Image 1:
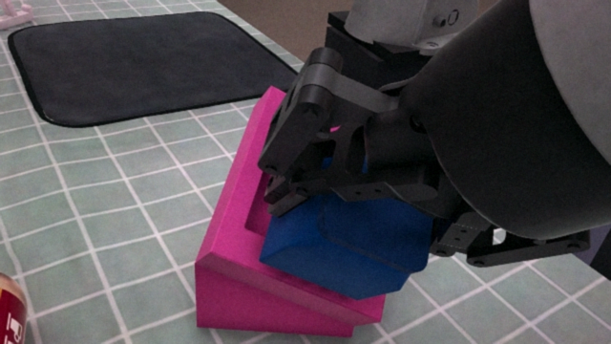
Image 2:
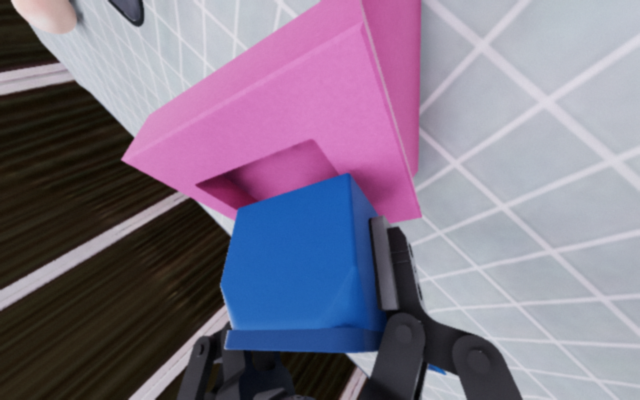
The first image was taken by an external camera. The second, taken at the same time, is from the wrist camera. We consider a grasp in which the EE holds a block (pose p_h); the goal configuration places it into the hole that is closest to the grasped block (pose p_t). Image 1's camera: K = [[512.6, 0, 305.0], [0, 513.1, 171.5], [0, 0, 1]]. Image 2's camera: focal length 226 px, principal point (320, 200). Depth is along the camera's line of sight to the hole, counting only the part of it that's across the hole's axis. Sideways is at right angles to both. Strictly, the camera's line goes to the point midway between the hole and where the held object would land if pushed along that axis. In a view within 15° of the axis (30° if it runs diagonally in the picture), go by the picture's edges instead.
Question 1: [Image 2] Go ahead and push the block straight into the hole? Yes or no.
No. Move the block 16.7 mm left and 9.4 mm closer to the camera. Then push it straight in.
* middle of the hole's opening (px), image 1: (312, 198)
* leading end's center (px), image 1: (322, 229)
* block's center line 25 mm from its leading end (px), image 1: (345, 217)
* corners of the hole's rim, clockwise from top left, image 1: (277, 127), (370, 174), (347, 272), (243, 228)
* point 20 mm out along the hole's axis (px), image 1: (328, 188)
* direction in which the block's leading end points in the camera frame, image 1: [-0.45, 0.33, 0.83]
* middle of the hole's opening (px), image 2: (289, 200)
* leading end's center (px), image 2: (318, 219)
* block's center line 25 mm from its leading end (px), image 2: (318, 264)
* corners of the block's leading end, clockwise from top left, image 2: (236, 208), (349, 171), (388, 229), (302, 246)
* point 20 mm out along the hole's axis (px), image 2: (285, 236)
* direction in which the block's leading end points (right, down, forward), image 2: [0.01, -0.85, 0.53]
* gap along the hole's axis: 5.5 mm
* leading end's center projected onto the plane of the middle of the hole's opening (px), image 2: (319, 211)
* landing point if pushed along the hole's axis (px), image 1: (318, 231)
